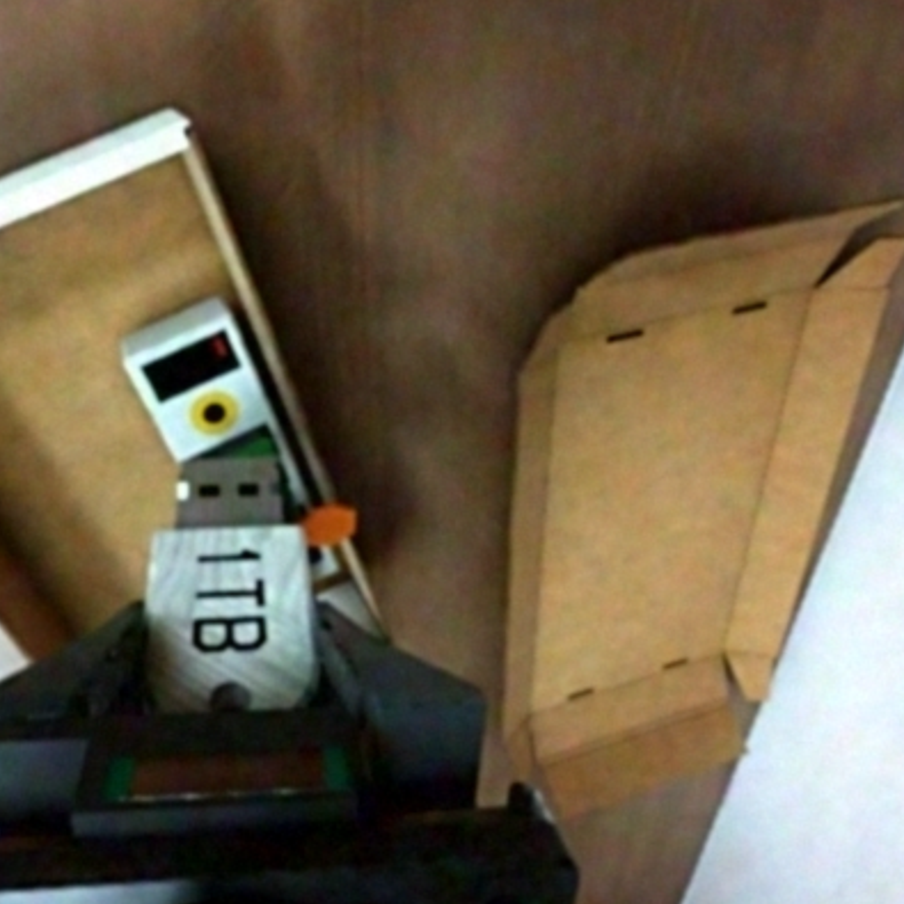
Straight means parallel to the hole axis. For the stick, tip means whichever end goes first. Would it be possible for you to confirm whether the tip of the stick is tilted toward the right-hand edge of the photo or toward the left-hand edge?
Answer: It is tilted toward the right-hand edge.
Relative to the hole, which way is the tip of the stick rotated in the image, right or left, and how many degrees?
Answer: Right, 12.7 degrees
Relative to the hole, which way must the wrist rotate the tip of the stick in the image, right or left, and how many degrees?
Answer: Left, 12.7 degrees
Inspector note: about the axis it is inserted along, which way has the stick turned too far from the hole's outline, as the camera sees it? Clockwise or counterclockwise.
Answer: clockwise
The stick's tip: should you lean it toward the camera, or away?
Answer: away
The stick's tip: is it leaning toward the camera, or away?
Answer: toward
